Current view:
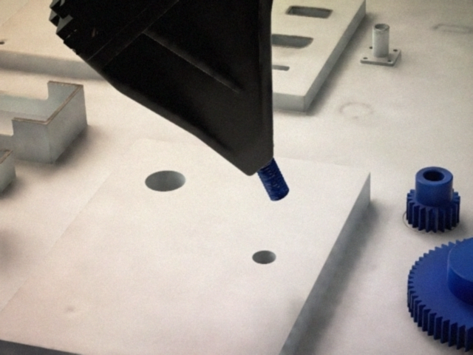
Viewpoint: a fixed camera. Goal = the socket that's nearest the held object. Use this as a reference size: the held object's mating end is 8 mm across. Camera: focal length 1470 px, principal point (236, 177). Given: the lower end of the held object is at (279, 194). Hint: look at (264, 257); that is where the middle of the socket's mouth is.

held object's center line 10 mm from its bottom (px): (269, 173)
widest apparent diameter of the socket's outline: 24 px
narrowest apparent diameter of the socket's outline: 13 px
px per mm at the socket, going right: 2.6
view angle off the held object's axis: 60°
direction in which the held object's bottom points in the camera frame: [0.40, 0.78, 0.48]
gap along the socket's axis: 28.2 mm
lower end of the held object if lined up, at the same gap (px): (262, 194)
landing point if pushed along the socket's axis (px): (281, 257)

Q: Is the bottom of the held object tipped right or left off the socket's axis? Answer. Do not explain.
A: right

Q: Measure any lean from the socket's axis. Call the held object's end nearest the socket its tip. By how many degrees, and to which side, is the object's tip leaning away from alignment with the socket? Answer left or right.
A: 22 degrees, right
